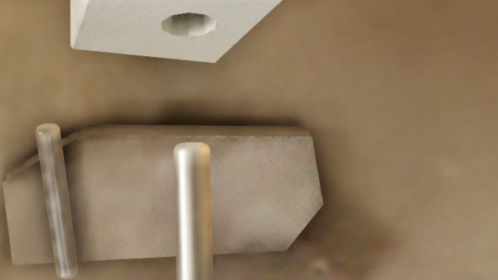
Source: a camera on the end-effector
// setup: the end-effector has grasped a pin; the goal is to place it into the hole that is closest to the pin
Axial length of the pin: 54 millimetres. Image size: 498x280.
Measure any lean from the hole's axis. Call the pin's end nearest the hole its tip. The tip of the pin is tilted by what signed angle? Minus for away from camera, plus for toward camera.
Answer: +8°
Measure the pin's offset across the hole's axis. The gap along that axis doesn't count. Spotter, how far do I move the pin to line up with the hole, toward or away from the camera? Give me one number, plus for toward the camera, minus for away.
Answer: +1.8 mm
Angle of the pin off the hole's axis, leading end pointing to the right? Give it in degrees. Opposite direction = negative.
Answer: 0
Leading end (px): (191, 143)
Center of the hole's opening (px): (188, 25)
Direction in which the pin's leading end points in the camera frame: [-0.02, -1.00, -0.06]
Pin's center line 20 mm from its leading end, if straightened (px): (194, 246)
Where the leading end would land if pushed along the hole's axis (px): (188, 29)
